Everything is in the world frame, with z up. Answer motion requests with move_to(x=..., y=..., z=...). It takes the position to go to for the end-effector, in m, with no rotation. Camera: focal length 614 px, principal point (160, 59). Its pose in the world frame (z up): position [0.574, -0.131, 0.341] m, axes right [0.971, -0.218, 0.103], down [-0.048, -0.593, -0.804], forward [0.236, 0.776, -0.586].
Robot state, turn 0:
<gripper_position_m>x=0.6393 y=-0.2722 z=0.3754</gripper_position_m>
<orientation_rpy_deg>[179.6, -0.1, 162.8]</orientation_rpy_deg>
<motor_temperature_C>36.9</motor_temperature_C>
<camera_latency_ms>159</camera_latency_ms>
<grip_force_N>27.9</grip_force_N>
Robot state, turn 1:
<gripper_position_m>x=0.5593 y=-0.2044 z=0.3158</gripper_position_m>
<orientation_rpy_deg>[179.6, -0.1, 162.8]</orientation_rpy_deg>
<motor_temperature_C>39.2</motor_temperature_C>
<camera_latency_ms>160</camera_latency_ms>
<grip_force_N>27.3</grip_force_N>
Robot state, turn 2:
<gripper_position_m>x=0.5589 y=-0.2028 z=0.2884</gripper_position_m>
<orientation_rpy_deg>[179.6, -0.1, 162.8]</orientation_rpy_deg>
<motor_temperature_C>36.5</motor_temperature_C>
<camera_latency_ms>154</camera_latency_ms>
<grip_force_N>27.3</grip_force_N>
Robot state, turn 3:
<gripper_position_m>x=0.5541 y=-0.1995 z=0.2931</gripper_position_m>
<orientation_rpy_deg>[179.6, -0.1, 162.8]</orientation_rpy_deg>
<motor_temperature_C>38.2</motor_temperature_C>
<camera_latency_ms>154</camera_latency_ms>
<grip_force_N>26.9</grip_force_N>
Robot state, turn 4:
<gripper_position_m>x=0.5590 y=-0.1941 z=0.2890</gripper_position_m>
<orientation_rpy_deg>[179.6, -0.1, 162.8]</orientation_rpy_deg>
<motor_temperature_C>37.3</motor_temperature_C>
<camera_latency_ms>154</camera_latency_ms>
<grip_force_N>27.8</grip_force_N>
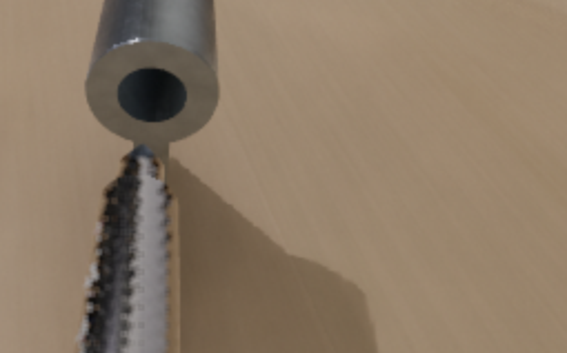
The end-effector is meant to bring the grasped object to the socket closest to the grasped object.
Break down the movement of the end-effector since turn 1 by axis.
x=-0.0003 y=0.0103 z=-0.0268
